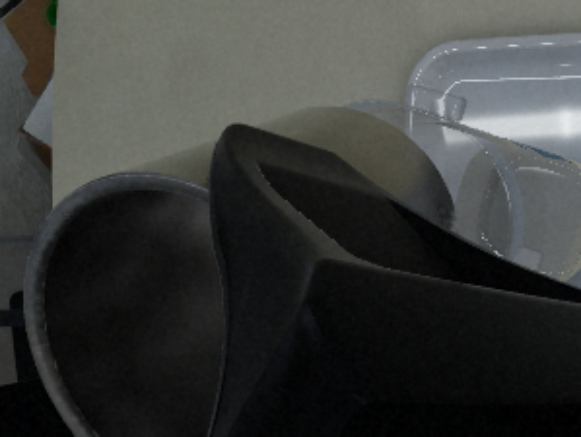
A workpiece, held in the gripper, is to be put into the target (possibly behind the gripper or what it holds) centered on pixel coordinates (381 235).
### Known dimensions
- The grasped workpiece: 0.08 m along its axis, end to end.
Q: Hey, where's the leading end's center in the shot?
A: (331, 233)
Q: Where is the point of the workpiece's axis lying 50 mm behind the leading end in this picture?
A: (250, 308)
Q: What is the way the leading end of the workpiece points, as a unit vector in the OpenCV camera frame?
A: [0.27, -0.21, 0.94]
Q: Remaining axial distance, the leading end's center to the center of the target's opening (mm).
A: 19 mm
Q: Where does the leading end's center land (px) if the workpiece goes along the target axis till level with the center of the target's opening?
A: (367, 229)
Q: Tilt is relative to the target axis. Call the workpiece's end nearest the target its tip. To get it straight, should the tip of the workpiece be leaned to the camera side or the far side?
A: Lean it 12° to the camera side.
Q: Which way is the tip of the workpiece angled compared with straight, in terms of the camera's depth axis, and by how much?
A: Away from the camera, 12°
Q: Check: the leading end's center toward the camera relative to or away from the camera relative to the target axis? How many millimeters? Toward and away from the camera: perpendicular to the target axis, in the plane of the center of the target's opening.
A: Away, 5 mm
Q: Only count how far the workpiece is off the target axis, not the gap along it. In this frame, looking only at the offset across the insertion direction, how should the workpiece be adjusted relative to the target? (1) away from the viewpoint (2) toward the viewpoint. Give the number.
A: 2
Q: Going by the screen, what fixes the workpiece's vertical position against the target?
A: Bring it lower
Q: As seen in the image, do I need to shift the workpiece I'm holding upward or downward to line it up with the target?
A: downward
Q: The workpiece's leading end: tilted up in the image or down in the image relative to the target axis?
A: Up
